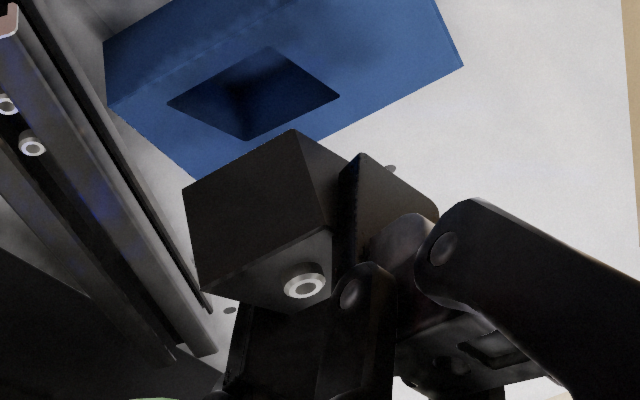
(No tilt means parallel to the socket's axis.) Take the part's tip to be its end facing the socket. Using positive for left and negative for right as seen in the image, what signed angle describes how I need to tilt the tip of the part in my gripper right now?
-2°
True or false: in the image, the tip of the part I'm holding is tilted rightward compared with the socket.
False
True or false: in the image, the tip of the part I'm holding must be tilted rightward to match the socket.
True
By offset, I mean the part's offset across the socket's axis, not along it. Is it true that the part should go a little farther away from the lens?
Yes
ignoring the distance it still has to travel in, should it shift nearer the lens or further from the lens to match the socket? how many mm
further from the lens, 0.8 mm
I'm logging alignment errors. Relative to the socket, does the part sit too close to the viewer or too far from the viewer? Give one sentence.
It sits too close to the viewer.
